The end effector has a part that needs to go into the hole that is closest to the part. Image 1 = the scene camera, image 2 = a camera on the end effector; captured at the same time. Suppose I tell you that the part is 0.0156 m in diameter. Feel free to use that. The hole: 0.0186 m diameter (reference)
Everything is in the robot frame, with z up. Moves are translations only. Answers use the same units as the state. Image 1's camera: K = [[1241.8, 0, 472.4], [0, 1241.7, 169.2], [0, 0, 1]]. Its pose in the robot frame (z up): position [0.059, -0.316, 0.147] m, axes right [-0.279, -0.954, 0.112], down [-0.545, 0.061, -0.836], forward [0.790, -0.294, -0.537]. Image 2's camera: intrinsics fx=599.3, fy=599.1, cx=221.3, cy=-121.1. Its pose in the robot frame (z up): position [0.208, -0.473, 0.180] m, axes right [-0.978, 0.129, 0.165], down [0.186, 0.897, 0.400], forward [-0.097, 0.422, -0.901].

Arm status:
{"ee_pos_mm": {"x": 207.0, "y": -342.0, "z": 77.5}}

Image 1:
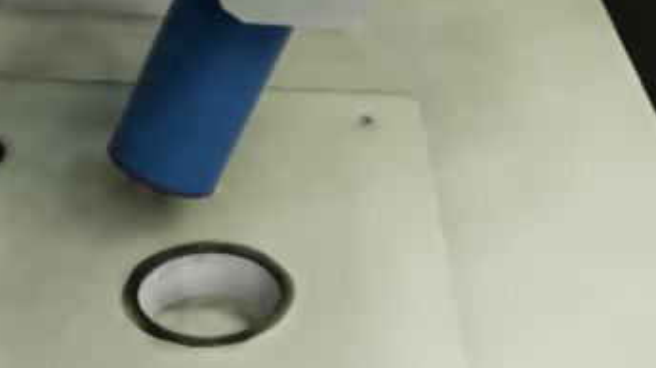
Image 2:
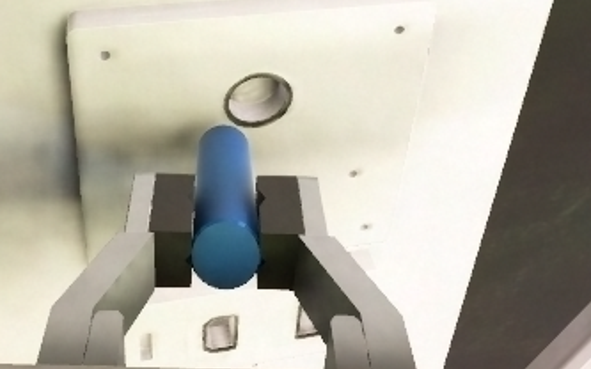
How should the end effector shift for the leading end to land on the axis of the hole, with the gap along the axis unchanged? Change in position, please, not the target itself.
{"x": -13.6, "y": -5.1, "z": 0.0}

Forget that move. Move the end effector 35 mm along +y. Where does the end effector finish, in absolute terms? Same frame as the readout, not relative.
{"x": 207.0, "y": -307.0, "z": 77.5}
